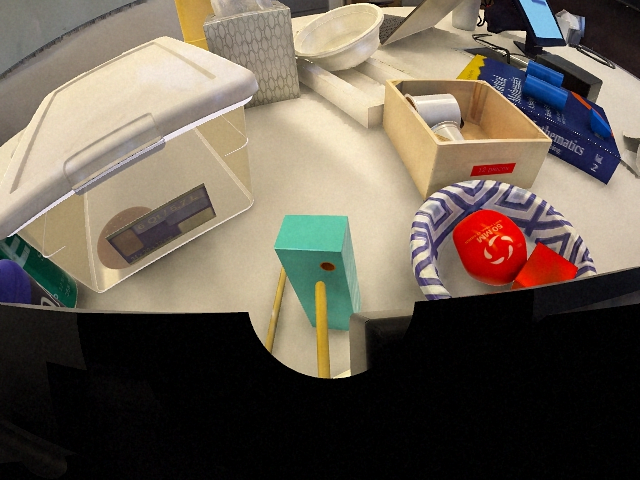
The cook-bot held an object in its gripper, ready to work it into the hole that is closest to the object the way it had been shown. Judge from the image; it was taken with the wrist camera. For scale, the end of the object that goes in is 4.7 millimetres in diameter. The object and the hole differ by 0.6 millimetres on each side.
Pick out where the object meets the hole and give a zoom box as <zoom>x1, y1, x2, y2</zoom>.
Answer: <zoom>260, 240, 360, 340</zoom>
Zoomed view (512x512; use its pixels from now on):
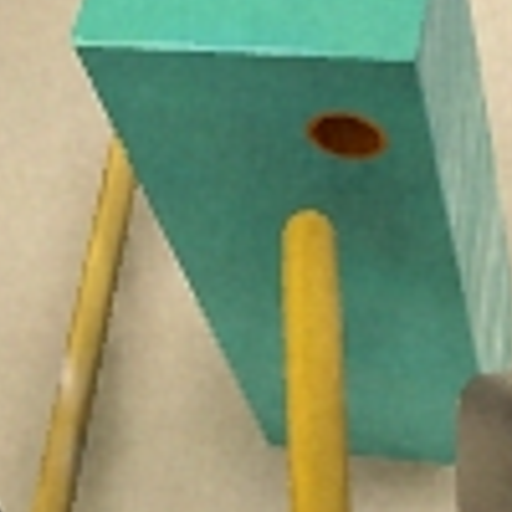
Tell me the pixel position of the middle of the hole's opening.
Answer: (346, 136)
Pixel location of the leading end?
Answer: (308, 221)
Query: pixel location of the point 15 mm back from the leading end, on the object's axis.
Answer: (314, 376)
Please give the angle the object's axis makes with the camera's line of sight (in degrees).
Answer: 59.6°
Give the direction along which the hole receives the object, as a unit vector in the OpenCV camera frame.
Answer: [0.19, -0.77, 0.60]
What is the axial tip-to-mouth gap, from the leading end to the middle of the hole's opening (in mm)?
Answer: 6.5 mm
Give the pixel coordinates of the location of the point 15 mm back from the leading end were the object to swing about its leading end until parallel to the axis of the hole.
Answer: (274, 374)
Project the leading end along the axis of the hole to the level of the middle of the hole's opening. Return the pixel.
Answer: (322, 159)
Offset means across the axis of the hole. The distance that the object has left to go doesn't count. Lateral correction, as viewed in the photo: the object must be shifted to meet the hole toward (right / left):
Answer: Right
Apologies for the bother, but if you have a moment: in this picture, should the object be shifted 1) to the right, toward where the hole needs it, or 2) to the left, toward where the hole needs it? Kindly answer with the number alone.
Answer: 1
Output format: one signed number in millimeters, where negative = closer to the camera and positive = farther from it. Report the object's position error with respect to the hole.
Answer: 4.6
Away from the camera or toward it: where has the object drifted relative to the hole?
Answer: Away from it
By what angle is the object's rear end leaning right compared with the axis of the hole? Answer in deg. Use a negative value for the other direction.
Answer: 12.8
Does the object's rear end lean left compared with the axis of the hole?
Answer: No
